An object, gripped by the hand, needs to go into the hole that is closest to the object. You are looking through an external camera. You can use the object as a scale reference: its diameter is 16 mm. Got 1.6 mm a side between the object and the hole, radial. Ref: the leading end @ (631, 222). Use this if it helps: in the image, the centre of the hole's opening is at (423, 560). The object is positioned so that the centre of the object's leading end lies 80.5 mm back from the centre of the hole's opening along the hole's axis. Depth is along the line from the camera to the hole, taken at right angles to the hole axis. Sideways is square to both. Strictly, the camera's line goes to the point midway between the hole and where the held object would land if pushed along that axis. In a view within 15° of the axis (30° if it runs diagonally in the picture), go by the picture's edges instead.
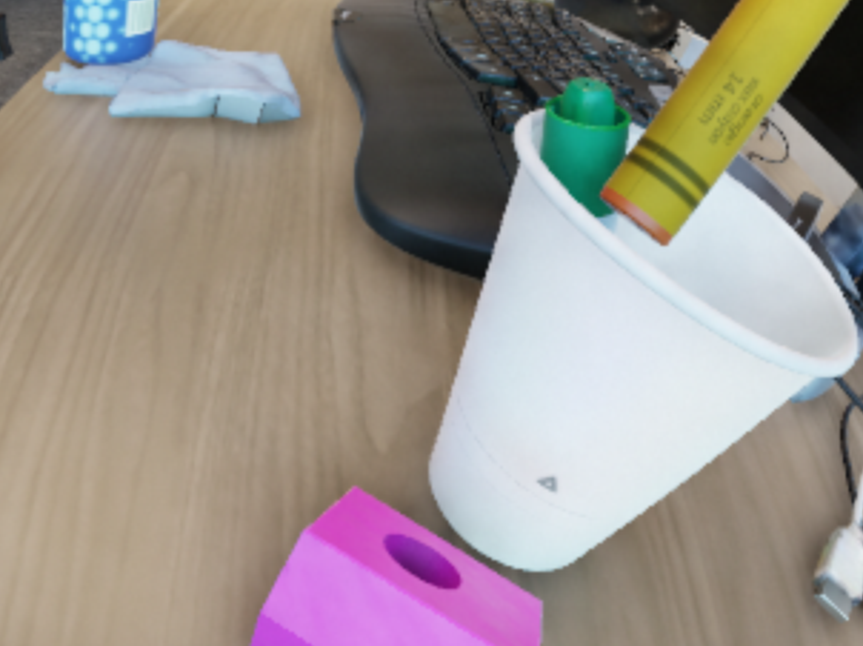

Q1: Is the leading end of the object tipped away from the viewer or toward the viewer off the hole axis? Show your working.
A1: If it were straight, the object would be seen about 102° from end-on
It's seen about 93° from end-on
Its tail end leans 102 - 93 = 9° toward the viewer, so its leading end points away from the viewer
Answer: Away
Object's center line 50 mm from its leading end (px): (773, 30)
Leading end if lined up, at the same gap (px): (625, 222)
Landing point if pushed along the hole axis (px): (424, 567)
